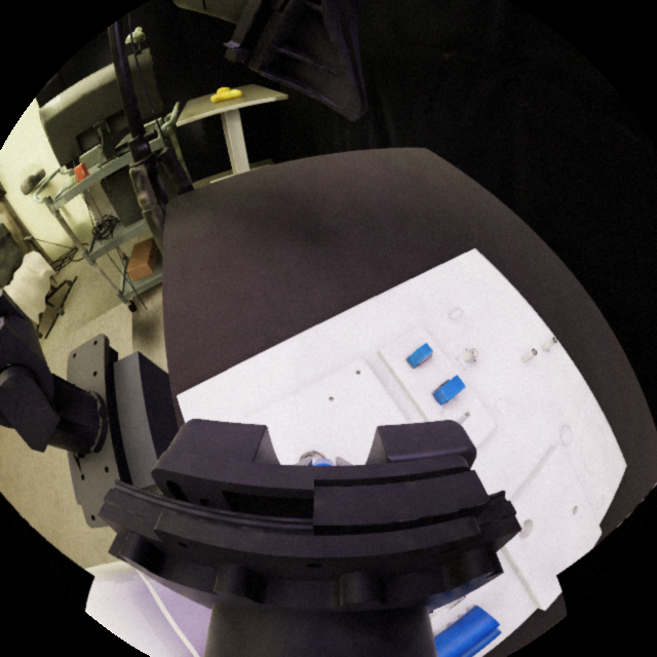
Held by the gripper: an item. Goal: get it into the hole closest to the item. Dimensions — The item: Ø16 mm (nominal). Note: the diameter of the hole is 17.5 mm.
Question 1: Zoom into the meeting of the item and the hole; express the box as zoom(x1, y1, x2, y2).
zoom(270, 400, 380, 510)
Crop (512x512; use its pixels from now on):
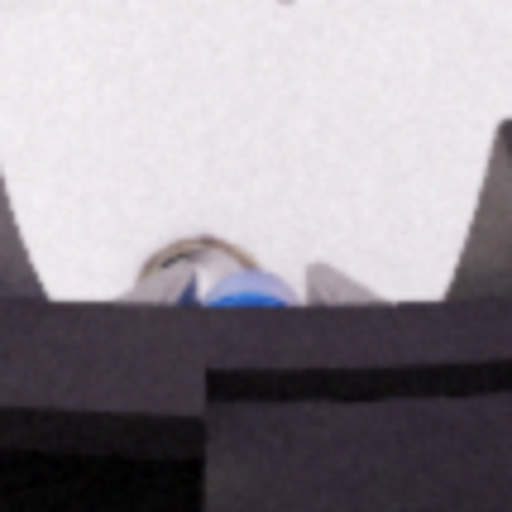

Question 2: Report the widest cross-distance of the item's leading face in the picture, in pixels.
106 px

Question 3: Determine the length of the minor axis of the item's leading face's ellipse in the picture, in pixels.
100 px

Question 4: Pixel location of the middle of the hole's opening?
(200, 304)

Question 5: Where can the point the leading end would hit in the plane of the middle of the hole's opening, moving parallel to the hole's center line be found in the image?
(251, 319)

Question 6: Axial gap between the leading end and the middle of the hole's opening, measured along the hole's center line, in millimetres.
Hard to tell from nearly end-on: probably 0 to 5 mm. A side view would settle it.

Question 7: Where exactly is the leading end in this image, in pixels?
(251, 319)

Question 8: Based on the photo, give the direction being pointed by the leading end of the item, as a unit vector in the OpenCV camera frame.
[-0.01, 0.43, 0.90]

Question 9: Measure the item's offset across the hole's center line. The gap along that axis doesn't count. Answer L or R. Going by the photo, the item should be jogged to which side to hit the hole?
L

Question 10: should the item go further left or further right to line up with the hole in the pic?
further left
